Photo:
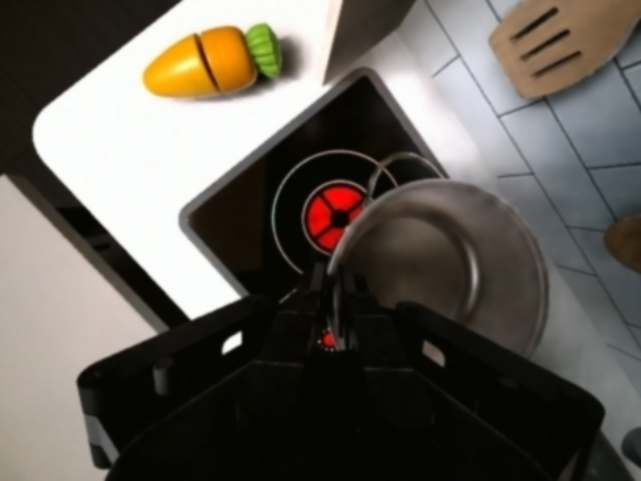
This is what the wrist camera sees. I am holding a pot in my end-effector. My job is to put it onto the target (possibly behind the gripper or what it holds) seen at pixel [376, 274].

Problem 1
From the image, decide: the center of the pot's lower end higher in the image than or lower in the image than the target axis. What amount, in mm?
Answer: higher, 7.1 mm
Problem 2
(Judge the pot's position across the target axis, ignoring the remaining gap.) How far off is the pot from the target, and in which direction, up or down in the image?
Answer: 7.1 mm up
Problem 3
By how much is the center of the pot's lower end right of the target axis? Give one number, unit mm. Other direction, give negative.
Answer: 7.5
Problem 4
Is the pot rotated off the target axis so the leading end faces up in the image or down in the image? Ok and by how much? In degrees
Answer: down, 7°
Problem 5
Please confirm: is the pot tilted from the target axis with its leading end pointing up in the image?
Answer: no
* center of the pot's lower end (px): (403, 279)
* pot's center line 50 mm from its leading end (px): (439, 294)
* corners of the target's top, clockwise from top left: (182, 219), (365, 72), (540, 320), (385, 447)
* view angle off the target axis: 22°
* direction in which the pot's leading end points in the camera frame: [-0.10, 0.01, 0.99]
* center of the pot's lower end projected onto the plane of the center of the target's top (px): (385, 265)
